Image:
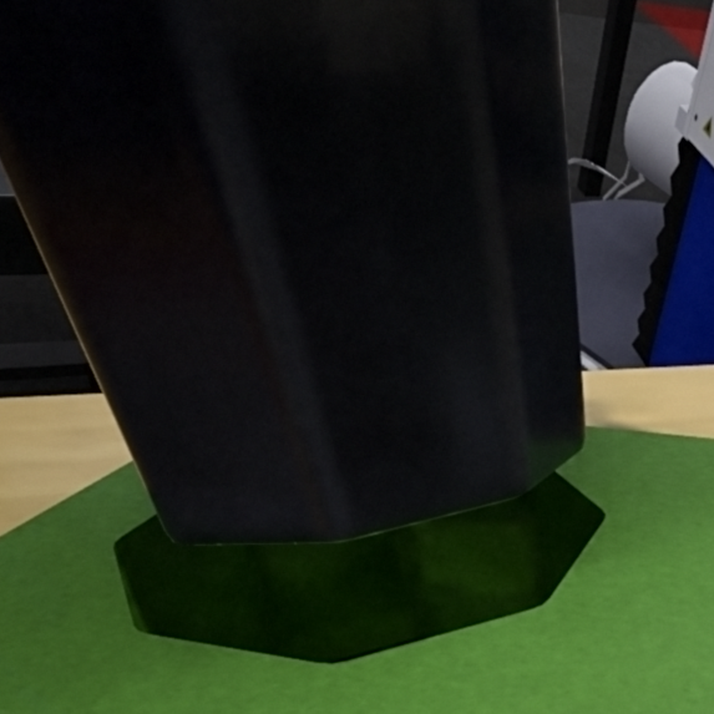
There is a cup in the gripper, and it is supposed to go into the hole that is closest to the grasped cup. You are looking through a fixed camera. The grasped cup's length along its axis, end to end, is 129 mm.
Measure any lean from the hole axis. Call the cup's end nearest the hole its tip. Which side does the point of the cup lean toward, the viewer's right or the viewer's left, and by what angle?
The viewer's right, 3.4°
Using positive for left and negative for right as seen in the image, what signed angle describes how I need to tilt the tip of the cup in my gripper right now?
3.4°
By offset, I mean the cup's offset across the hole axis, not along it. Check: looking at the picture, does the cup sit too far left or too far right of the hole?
Too far right
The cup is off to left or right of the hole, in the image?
Right
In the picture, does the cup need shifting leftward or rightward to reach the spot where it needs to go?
It needs shifting leftward.
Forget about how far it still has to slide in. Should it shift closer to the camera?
Yes
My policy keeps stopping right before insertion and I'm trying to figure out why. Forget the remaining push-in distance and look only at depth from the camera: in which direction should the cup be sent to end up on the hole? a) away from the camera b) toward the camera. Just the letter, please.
b
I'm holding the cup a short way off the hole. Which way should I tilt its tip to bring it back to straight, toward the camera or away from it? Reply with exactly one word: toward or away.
away
